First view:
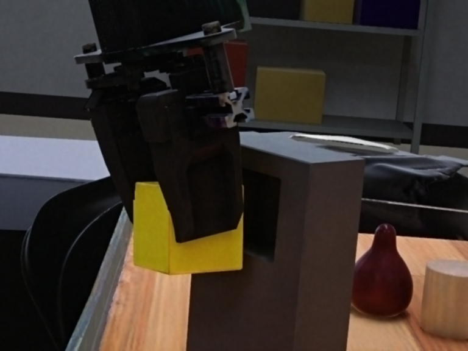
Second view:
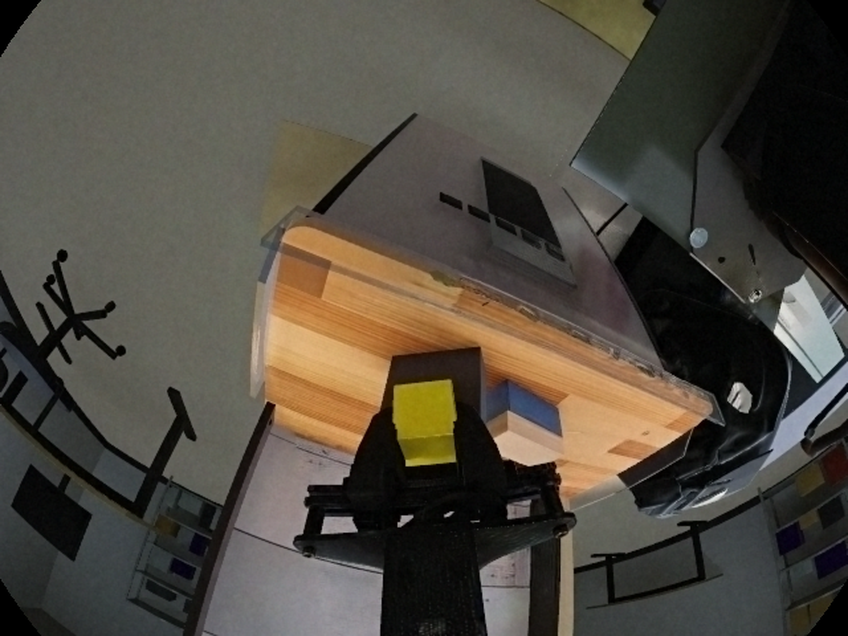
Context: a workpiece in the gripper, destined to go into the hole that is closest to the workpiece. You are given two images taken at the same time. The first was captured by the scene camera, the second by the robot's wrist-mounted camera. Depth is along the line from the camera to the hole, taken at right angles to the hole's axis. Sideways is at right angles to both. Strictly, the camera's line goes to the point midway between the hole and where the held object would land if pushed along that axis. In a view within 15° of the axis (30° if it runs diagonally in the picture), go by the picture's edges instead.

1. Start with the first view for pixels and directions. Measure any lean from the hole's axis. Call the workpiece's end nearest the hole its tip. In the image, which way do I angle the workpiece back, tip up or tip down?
Tip up
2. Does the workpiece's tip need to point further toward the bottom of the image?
No
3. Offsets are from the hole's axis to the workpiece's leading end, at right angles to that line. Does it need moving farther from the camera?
No.
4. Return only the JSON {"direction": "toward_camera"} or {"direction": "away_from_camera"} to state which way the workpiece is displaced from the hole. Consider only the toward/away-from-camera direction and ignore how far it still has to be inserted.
{"direction": "away_from_camera"}
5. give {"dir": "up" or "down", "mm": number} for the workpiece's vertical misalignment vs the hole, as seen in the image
{"dir": "down", "mm": 3}
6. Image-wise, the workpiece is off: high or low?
Low
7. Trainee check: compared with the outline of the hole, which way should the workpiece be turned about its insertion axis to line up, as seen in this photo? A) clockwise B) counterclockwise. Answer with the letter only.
A
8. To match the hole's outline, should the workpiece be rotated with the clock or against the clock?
with
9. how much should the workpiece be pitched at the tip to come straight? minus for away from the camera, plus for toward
-8°
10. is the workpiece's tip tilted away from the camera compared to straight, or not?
no
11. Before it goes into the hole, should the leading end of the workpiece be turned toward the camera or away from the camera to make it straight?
away
